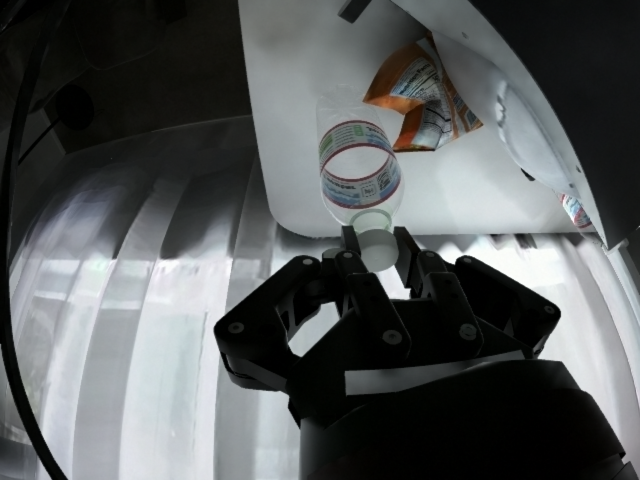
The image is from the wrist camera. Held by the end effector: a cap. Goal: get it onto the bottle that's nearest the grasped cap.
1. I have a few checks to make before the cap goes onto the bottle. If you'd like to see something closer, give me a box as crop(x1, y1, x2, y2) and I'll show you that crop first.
crop(320, 170, 420, 270)
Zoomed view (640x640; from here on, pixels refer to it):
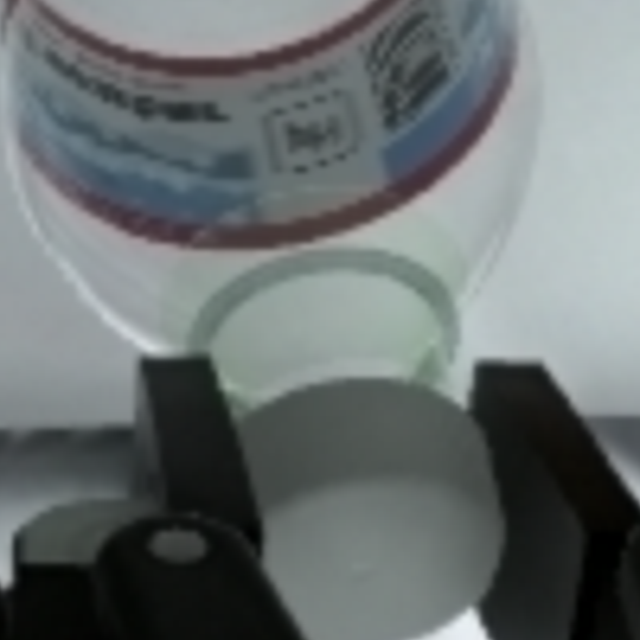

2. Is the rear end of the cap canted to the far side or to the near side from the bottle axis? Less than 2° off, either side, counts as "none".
near side

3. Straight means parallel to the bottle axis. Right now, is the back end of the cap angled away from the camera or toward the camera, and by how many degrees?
Toward the camera, 6 degrees

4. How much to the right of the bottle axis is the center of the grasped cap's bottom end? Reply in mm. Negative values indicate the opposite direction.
-0.3

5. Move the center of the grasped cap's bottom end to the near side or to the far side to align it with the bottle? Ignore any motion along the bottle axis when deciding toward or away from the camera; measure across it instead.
far side

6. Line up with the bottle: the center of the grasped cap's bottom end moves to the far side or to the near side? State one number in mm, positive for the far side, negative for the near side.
+2.5

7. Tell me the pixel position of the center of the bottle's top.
(324, 353)

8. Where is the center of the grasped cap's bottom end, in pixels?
(346, 481)

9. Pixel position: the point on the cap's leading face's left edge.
(203, 507)

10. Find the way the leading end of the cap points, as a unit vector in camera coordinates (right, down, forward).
[0.00, -0.73, 0.68]

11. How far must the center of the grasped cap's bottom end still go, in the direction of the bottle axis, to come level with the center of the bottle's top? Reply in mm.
17.9 mm

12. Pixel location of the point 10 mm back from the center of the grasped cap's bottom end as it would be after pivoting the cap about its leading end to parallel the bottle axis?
(361, 569)

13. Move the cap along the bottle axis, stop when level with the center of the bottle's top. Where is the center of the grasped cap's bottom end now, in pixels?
(319, 338)
